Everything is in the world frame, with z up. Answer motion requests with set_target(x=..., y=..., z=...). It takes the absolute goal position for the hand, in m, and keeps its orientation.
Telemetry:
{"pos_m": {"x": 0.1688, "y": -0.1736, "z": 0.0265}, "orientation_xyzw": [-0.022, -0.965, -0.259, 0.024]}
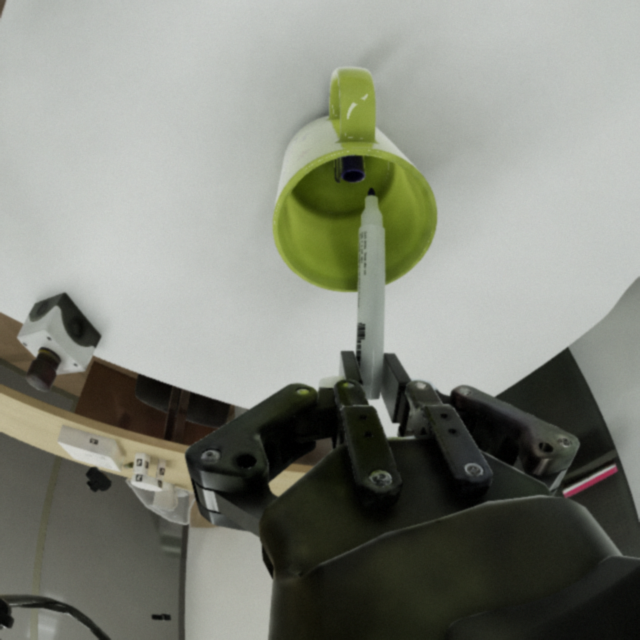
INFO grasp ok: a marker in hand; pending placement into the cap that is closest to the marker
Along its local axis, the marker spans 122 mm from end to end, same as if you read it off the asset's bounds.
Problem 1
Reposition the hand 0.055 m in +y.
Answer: set_target(x=0.1688, y=-0.1186, z=0.0265)
